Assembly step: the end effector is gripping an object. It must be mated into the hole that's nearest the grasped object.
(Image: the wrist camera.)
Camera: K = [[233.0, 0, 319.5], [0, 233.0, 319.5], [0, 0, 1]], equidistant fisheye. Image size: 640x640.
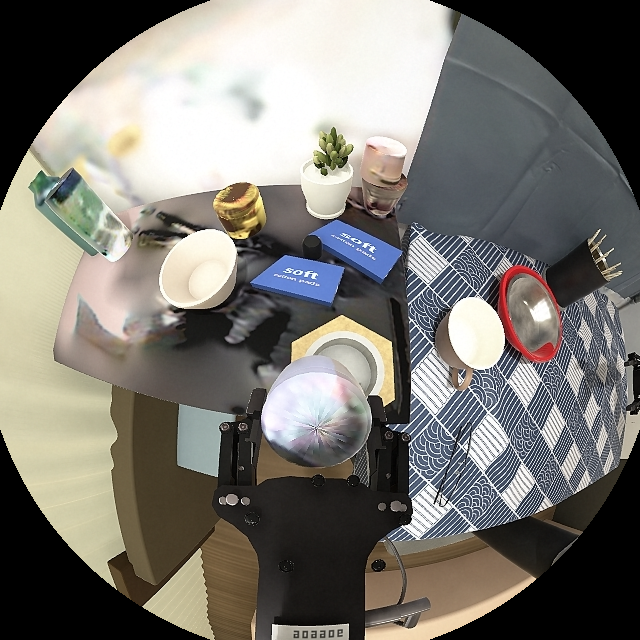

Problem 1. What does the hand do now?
Tilt the object's back end 20° toward the top of the picture, pivoting on its leading end. Shift the object 23.7 mm right and 20.9 mm toward the top of the picture. Then slide it straight in.
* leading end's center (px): (315,395)
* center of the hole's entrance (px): (343,371)
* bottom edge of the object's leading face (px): (315,431)
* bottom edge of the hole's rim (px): (343,406)
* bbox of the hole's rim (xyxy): [308, 338, 377, 406]
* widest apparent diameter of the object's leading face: 82 px
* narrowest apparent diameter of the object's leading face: 76 px
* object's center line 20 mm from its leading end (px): (316,406)
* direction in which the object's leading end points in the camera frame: [-0.02, -0.03, 1.00]
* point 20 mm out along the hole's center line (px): (345,369)

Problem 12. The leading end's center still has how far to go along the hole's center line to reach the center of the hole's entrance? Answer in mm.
Hard to tell from nearly end-on: about 22 to 44 mm. A look from the side would help.
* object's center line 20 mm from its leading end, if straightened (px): (315,395)
